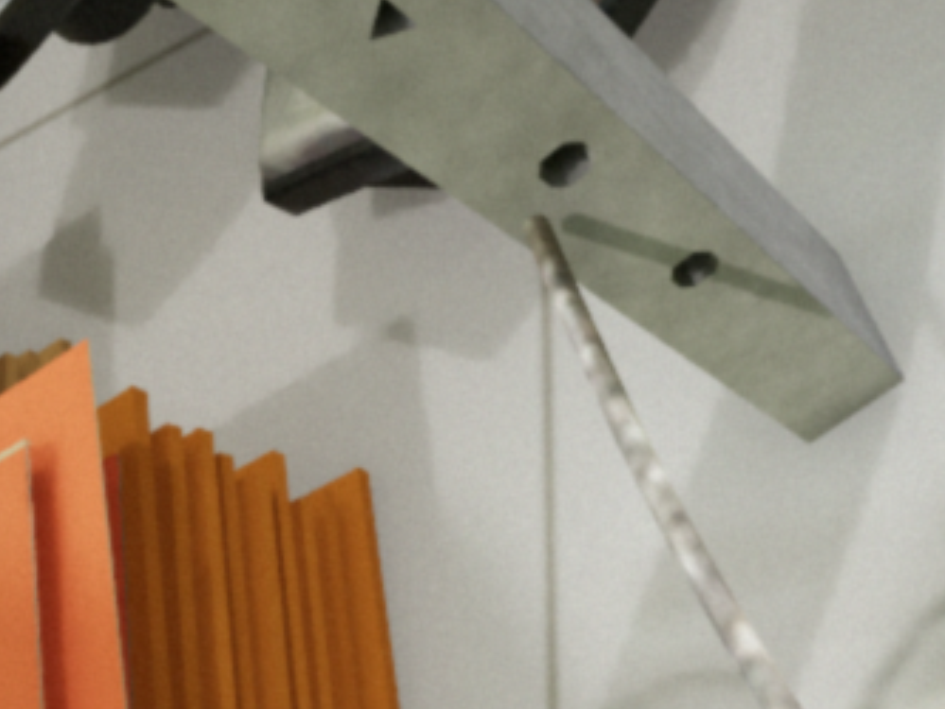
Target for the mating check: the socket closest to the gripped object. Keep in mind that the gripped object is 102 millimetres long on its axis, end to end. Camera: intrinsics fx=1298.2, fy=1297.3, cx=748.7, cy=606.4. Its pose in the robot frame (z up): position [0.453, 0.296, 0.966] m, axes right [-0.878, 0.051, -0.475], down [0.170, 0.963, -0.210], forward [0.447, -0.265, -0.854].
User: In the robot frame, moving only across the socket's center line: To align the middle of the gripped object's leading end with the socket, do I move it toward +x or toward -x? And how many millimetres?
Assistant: -x, 8 mm

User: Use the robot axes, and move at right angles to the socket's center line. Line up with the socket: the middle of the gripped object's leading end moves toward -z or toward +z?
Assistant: +z

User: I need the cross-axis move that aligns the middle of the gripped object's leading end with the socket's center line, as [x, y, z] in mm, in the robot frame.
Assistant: [-7.8, -2.9, 1.7]

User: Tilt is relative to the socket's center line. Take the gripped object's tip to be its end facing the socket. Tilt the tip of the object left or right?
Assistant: Right

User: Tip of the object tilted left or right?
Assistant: Left

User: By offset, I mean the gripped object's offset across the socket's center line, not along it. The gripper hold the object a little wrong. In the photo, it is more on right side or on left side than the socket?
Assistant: Left side

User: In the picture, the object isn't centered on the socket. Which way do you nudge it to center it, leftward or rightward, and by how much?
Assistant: Rightward, 7 mm

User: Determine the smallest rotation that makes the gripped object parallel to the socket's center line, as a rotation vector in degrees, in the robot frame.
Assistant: [0, 0, -6]

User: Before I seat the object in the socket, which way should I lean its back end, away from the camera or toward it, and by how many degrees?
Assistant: Away from the camera, by 2 degrees.

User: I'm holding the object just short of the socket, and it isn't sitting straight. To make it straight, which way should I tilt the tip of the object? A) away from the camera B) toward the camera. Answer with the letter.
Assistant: B

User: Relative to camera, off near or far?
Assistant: Far

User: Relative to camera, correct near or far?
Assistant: Near

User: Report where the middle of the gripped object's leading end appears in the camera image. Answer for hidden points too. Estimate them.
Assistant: (534, 224)

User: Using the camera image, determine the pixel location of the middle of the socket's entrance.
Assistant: (567, 165)

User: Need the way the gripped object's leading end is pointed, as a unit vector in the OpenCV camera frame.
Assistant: [-0.43, -0.79, 0.44]

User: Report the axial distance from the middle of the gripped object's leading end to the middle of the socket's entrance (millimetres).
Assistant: 3 mm

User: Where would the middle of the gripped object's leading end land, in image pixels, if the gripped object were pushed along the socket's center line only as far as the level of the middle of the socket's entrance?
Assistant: (528, 208)

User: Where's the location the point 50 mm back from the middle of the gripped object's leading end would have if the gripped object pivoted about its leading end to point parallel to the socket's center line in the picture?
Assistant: (655, 524)

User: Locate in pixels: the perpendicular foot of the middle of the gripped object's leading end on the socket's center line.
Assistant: (573, 181)
